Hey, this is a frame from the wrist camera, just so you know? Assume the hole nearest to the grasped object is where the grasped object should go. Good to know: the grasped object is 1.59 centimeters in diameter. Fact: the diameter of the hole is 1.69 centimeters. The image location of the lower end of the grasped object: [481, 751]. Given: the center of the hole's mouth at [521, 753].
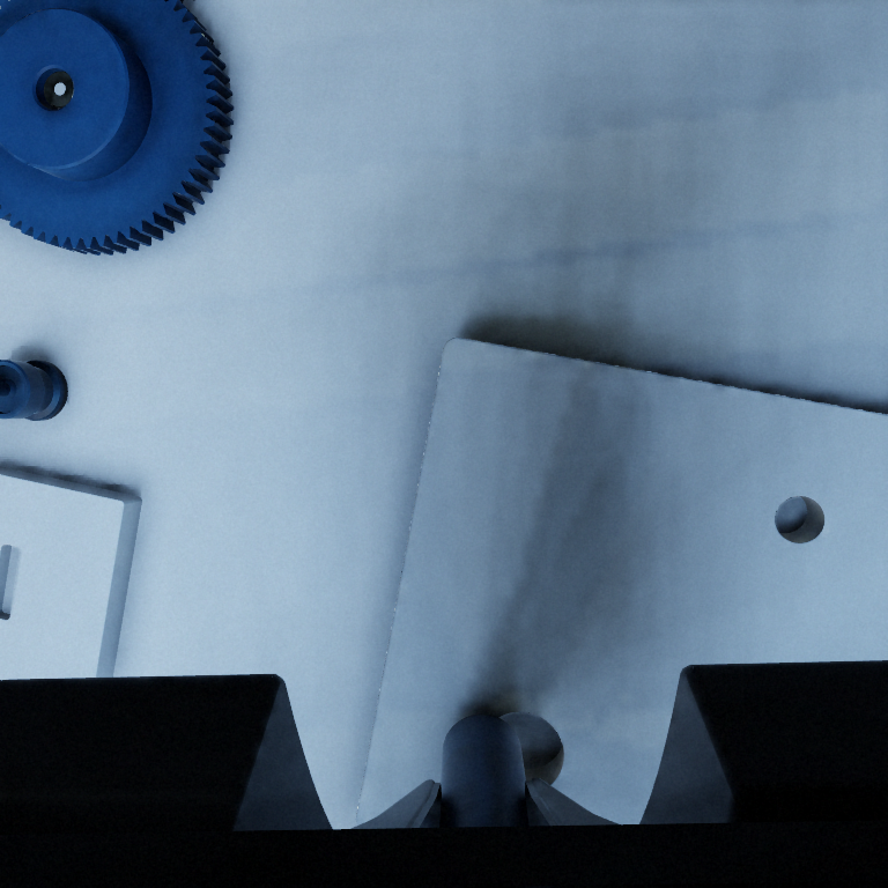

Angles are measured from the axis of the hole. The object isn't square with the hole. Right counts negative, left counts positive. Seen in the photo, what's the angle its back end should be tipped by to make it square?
7°
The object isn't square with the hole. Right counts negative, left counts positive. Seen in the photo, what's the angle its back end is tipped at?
-7°
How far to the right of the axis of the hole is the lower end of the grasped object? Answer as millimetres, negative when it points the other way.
-7.8
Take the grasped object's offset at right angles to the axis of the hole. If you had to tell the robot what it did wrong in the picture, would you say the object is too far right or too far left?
I'd say it's too far left.
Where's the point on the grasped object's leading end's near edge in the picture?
[490, 714]
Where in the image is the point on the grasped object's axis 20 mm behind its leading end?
[483, 794]
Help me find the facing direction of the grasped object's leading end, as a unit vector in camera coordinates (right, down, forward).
[0.03, -0.05, 1.00]
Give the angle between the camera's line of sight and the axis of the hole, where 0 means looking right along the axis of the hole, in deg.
21
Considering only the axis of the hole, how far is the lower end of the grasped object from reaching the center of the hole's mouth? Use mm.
3.7 mm
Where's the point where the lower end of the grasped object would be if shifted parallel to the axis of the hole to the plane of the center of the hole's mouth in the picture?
[483, 745]
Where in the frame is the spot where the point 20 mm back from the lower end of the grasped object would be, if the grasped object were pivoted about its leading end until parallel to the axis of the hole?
[469, 793]
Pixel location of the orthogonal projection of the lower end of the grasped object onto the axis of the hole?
[520, 760]
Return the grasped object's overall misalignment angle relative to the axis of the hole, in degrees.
7
